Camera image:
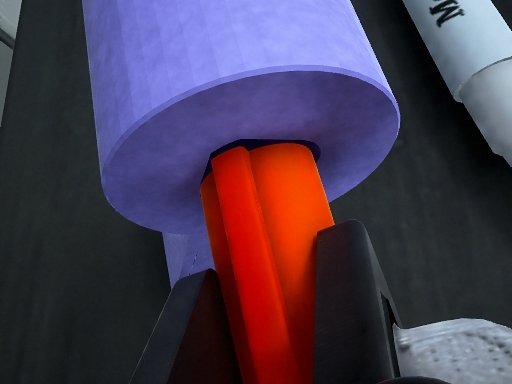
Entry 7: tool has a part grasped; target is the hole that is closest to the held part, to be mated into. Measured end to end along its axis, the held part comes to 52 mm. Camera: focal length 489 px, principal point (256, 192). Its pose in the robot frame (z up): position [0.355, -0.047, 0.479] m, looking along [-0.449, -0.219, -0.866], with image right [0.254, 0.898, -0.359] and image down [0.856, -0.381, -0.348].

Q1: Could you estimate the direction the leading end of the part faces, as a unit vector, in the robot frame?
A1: [-1.00, 0.03, -0.03]
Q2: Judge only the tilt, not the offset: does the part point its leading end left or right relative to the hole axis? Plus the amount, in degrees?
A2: Right, 0.9°
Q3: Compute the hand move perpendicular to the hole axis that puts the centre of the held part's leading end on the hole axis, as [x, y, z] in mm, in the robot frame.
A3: [0.0, 0.2, -1.8]
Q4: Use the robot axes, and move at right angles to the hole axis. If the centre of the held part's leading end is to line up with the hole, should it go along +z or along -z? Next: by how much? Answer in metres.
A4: -z, 0.0018 m
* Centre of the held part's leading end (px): (252, 172)
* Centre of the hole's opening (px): (256, 172)
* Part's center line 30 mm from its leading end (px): (292, 332)
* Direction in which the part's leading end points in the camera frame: [-0.21, -0.86, 0.47]
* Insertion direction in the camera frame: [-0.23, -0.87, 0.44]
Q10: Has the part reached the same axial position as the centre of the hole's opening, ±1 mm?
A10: Yes
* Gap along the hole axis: 0.0007 m
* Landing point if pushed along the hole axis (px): (252, 169)
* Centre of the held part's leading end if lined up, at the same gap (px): (257, 175)
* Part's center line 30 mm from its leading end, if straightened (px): (296, 332)
